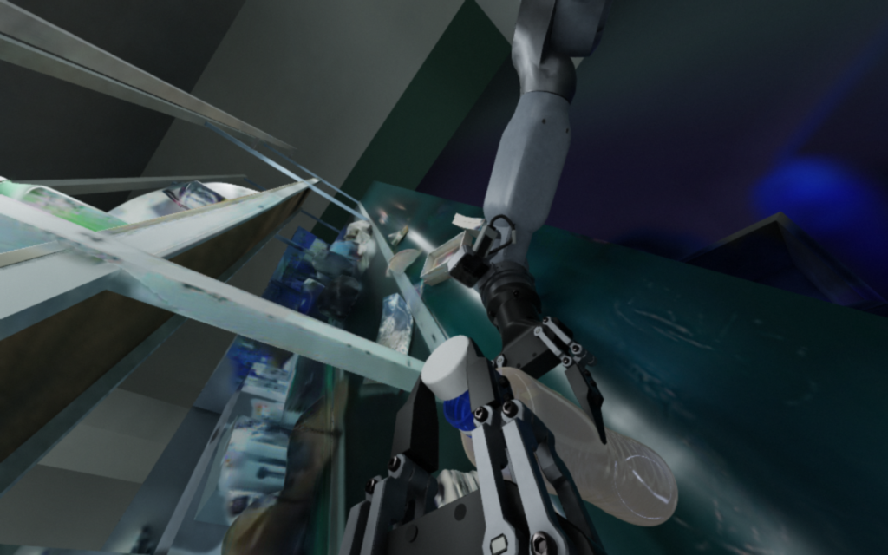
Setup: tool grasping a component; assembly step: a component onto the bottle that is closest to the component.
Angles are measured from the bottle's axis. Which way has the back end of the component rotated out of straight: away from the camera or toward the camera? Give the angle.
Away from the camera, 5°
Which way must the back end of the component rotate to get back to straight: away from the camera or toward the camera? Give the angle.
Toward the camera, 5°
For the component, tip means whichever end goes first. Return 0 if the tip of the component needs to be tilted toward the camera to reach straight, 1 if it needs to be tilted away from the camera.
1
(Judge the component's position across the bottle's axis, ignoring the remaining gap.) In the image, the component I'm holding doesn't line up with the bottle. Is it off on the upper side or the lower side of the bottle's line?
upper
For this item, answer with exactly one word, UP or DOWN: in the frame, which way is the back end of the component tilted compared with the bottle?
UP
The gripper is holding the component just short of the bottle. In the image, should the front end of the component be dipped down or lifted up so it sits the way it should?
up
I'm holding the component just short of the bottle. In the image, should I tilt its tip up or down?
Up
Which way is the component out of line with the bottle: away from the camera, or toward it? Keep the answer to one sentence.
It is out of line toward the camera.
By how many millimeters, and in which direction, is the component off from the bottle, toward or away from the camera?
3 mm toward the camera
